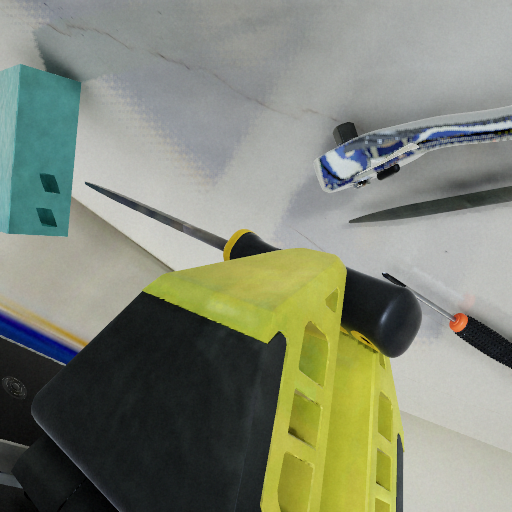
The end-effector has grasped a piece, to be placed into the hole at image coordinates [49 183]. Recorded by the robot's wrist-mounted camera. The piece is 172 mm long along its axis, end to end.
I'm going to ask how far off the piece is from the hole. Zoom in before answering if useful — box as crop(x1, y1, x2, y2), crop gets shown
crop(10, 110, 130, 230)
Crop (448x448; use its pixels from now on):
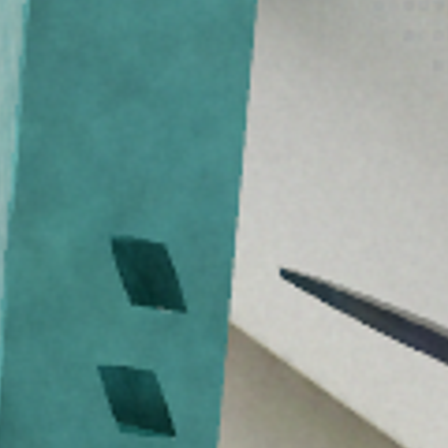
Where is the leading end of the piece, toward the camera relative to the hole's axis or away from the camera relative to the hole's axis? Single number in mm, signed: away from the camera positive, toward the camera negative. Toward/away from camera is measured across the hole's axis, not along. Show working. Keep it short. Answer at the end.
Leading end at (283, 272), hole at (148, 274)
Gap along the axis ≈ 24.6 mm
Pushed straight in, it lands at (201, 264)
Its miss has a component of 52.6 px away from the camera
Scale that way ≈ 7.45 px/mm
Offset = 52.6 / 7.45 = 7.1 mm
Answer: 7.1
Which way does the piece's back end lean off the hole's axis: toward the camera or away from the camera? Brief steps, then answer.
If it were straight, the piece would be seen about 26° from end-on
It's seen about 25° from end-on
Its back end leans 26 - 25 = 1° toward the camera, so its leading end points away from the camera
Answer: Toward
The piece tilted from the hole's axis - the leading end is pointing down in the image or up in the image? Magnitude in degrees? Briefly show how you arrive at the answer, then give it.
Leading end at (283, 272)
30 mm back along its center line: (391, 321)
If it were straight, that would be at (403, 283)
The difference has a component of 38.7 px down in the image
At about 8.73 px/mm, that's 38.7 / 8.73 = 4.4 mm
Its back end leans asin(4.4 / 30) = 8° that way, so its leading end points up in the image
Answer: Up, 8 degrees
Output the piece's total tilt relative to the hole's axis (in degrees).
9 degrees
